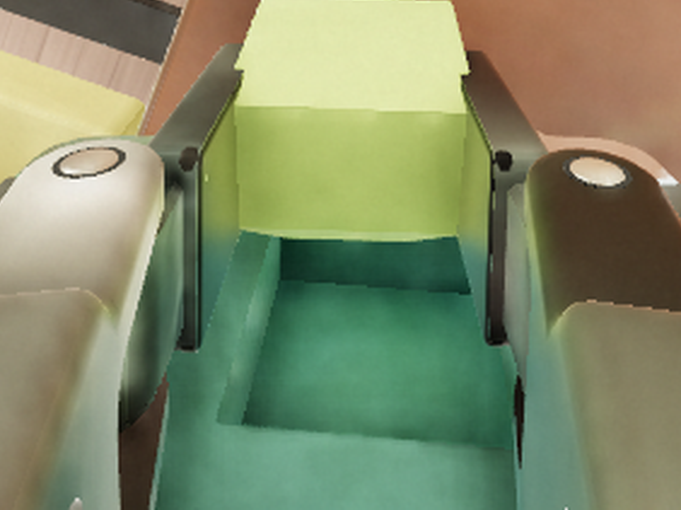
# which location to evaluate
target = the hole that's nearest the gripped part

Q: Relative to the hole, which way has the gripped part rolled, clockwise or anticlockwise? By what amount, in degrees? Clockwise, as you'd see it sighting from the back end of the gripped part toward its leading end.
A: 3° anticlockwise
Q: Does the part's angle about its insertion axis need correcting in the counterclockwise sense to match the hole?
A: No.
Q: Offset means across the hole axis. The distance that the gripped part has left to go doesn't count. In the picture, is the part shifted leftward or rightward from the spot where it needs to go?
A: It's shifted leftward.
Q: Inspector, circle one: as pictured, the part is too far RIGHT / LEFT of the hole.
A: Left
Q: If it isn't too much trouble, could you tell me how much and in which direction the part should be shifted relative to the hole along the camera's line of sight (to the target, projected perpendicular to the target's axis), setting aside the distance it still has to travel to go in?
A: 17.9 mm toward the camera
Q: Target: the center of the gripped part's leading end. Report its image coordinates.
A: (350, 176)
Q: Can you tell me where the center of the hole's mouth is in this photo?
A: (385, 303)
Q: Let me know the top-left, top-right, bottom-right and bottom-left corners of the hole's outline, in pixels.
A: (280, 206), (500, 222), (545, 452), (214, 423)
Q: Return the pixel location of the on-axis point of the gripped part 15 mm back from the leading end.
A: (353, 95)
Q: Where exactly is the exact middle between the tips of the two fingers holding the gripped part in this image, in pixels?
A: (355, 108)
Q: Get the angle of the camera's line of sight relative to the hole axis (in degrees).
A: 46
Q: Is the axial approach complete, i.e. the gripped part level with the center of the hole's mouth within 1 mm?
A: No
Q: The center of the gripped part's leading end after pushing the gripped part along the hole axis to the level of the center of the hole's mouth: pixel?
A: (348, 211)
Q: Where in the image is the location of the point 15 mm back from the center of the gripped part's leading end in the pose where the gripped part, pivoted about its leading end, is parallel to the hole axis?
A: (353, 90)
